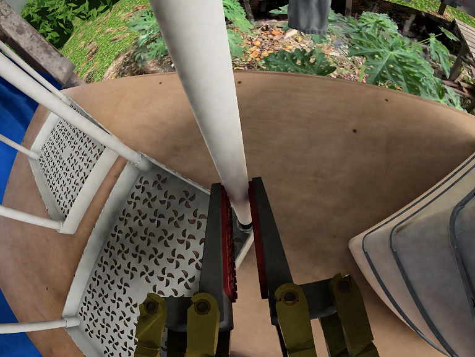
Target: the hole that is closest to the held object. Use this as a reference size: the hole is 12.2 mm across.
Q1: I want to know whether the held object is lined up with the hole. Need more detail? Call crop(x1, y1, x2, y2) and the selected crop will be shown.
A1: crop(200, 180, 300, 280)
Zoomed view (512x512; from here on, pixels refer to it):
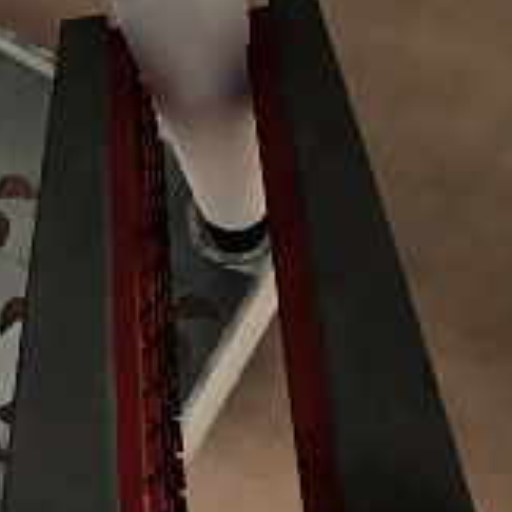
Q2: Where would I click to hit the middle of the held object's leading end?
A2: [234, 194]
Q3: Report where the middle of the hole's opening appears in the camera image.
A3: [232, 217]
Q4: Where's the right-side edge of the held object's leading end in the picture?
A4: [271, 194]
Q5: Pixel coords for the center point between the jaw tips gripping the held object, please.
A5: [202, 99]
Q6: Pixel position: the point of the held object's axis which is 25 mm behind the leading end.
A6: [223, 157]
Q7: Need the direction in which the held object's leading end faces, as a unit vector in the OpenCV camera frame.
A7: [0.09, 0.38, 0.92]
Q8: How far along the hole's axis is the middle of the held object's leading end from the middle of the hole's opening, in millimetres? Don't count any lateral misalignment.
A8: Can't tell exactly when looking along the axis: roughly 0 to 16 mm. A look from the side would settle it.
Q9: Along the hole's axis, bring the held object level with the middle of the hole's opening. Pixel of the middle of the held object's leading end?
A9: [238, 196]
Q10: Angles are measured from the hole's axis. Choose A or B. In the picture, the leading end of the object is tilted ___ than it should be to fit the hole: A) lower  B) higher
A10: A
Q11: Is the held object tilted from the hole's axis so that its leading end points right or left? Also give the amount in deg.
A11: 9.0 degrees left
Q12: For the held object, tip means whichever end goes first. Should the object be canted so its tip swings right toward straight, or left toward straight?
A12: Right
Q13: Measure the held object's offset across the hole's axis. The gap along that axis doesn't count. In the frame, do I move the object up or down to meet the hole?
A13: down
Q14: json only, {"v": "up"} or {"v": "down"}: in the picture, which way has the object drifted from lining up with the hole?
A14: {"v": "up"}
